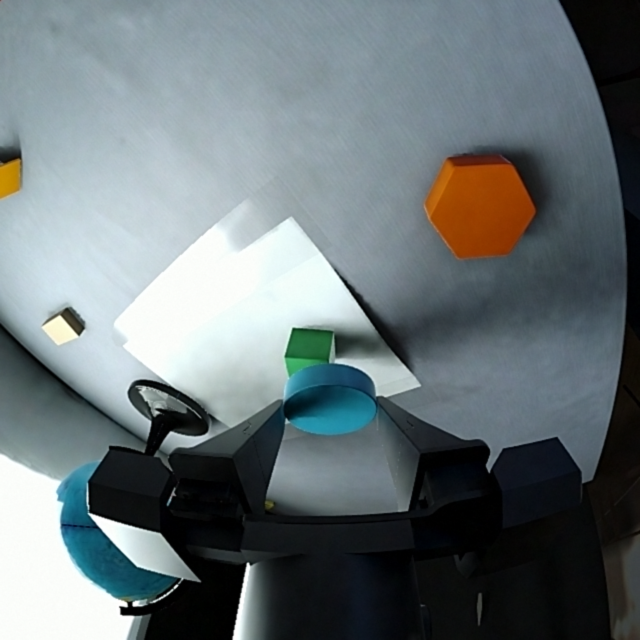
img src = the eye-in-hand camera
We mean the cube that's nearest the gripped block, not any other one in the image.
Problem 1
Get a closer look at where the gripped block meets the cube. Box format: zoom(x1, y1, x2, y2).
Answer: zoom(240, 300, 430, 490)
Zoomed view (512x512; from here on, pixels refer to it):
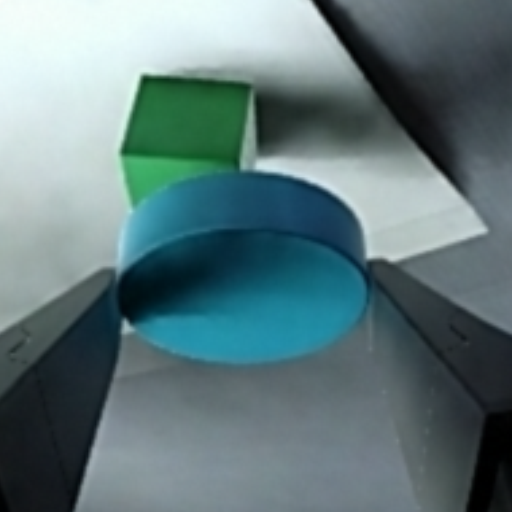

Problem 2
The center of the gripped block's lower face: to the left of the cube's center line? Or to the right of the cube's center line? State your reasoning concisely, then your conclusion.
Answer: Leading end at (242, 247), cube at (183, 197)
Gap along the axis ≈ 13.4 mm
Pushed straight on, it lands at (249, 197)
Its miss has a component of 65.1 px to the right
Scale that way ≈ 4.5 px/mm
Offset = 65.1 / 4.5 = 14.5 mm
Answer: Right

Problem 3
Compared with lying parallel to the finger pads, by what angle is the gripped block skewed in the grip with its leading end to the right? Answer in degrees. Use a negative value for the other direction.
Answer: 0

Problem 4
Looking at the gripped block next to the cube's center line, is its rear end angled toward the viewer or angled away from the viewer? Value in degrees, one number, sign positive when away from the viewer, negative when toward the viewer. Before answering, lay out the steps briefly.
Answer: Leading end at (242, 247)
10 mm back along its center line: (242, 286)
If it were straight, that would be at (236, 286)
The difference has a component of 0.9 px toward the viewer
At about 2.55 px/mm, that's 0.9 / 2.55 = 0.4 mm
Its rear end leans asin(0.4 / 10) = 2° that way, so its leading end points away from the viewer
Answer: -2

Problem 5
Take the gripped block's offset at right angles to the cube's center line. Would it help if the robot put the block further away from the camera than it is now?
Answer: Yes

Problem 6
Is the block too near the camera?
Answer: Yes

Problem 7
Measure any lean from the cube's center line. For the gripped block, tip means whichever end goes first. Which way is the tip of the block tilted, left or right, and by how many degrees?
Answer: Left, 7 degrees
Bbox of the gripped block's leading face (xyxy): [120, 167, 363, 310]
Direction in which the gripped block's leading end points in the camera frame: [0.02, -0.66, 0.75]
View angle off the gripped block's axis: 54 degrees
